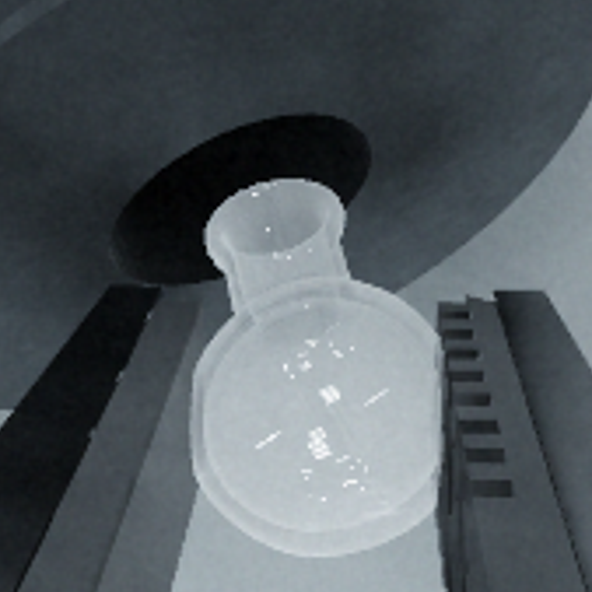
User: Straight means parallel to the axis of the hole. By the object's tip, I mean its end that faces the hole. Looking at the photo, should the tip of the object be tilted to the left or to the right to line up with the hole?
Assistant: To the left.
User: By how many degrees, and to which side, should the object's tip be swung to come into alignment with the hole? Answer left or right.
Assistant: 9 degrees, left
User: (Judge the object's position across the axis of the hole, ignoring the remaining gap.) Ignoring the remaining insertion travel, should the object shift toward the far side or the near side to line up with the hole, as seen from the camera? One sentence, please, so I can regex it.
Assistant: It should shift toward the far side.
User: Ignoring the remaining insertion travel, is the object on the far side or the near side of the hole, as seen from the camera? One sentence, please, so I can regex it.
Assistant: It is on the near side.
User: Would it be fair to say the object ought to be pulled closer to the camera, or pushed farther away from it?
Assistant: pushed
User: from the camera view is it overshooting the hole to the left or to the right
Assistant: to the right
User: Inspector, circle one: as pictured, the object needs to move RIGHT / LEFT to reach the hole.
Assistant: Left
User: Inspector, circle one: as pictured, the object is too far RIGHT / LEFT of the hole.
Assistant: Right
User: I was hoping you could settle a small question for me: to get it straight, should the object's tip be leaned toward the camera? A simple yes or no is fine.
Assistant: Yes
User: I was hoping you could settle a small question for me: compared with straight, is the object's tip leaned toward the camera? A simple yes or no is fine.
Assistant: No
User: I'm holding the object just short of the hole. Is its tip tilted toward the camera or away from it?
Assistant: Away from the camera.
